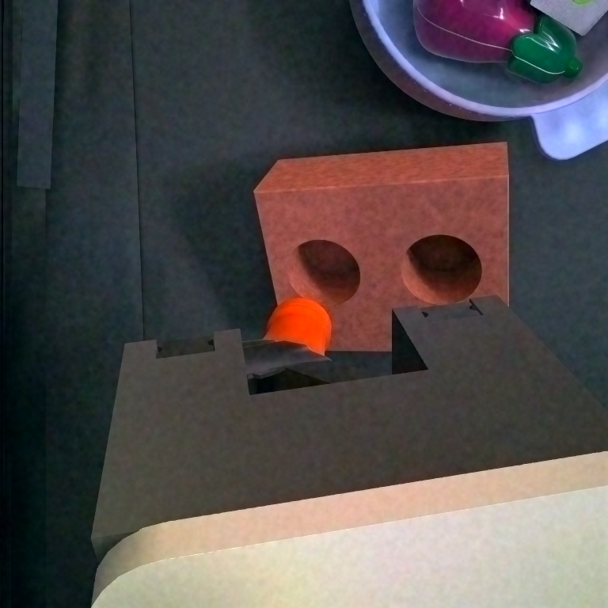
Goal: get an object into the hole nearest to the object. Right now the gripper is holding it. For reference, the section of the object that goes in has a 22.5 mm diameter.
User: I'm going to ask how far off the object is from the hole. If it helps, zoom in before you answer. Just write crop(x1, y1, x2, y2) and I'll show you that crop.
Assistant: crop(210, 190, 420, 400)
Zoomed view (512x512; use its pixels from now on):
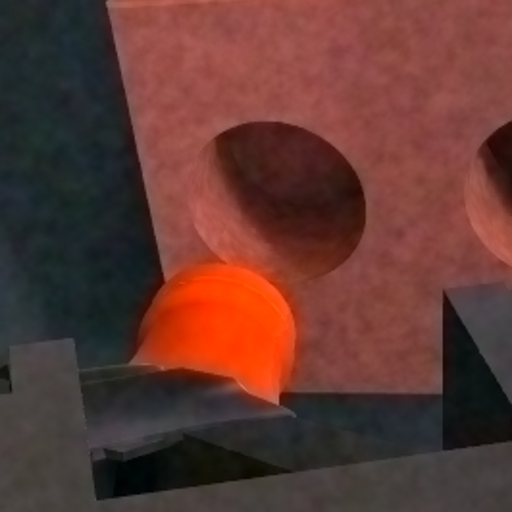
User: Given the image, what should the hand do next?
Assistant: Swing the object's rear end 3° to the left and 6° further from the camera, pivoting on its leading end. Then push it straight in.
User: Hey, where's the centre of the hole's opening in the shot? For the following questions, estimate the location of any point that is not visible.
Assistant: (275, 204)
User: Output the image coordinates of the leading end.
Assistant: (222, 327)
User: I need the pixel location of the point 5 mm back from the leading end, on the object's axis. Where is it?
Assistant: (216, 346)
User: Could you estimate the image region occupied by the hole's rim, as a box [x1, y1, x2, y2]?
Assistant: [187, 121, 365, 283]
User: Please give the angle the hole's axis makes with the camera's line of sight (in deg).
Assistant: 32°
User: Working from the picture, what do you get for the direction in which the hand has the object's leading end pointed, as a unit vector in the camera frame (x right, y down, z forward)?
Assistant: [0.15, -0.46, 0.88]
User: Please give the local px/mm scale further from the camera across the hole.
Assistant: 5.5
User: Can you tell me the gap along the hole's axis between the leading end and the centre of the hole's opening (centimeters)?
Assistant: 3.67 cm
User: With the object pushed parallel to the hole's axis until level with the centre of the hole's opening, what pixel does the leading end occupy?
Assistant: (280, 195)
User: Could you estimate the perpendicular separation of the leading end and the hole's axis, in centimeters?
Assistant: 0.18 cm
